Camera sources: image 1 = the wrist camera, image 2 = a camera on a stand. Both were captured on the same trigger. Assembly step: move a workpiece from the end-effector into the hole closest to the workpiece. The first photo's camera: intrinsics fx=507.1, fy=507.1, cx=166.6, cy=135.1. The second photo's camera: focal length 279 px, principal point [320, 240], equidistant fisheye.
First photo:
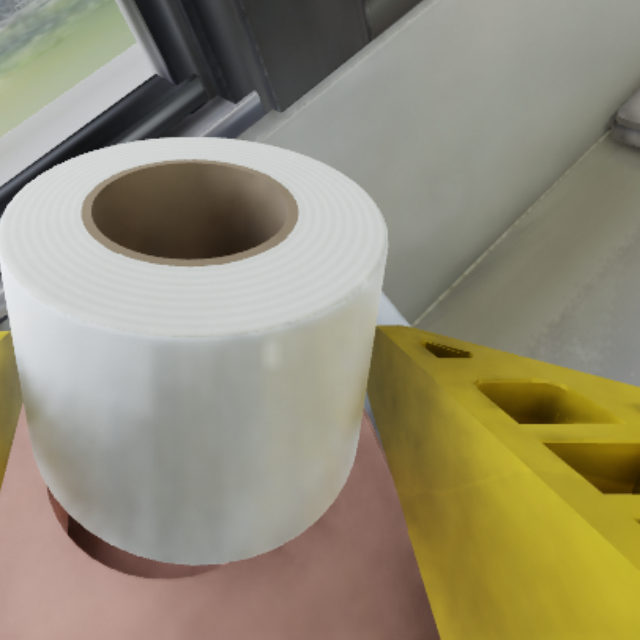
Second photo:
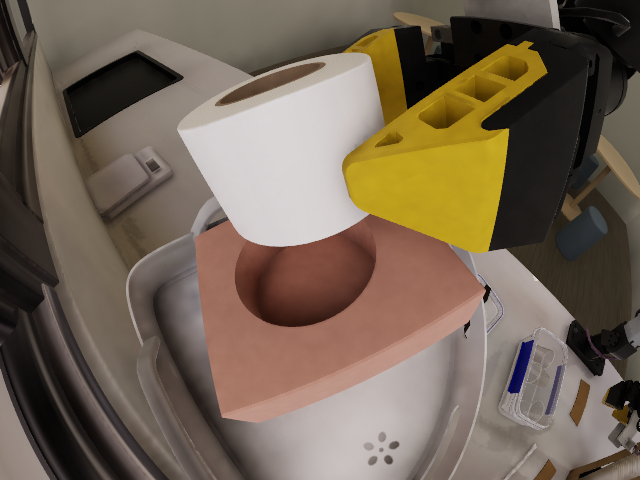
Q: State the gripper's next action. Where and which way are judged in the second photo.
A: Tilt the workpiece's tail end 7° nearer to the camera, pivoting on its leading end. Shift the workpiece 14.0 mm to the left and 7.7 mm nearer to the camera. Then guide it straight in.

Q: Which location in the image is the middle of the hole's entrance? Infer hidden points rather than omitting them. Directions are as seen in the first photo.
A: [174, 426]

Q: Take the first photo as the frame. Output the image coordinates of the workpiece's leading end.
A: [191, 385]

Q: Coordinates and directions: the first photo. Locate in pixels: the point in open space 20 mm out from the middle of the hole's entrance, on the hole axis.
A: [161, 365]

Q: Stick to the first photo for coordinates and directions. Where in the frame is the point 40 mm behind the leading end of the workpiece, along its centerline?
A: [188, 212]

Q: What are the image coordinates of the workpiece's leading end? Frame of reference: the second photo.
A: [308, 185]

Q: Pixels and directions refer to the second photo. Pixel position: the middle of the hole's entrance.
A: [301, 256]

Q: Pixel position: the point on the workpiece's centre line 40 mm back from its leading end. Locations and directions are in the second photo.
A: [271, 86]

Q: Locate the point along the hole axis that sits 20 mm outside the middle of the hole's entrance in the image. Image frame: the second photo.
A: [286, 226]

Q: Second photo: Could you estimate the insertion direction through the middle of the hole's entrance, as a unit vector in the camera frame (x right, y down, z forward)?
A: [0.24, 0.61, 0.75]

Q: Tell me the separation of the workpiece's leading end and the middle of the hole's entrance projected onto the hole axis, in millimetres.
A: 28.1 mm

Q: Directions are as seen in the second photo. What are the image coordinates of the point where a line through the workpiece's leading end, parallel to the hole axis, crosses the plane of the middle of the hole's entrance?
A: [325, 232]

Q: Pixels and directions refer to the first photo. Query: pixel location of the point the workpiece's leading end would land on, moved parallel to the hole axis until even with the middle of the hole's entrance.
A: [207, 480]
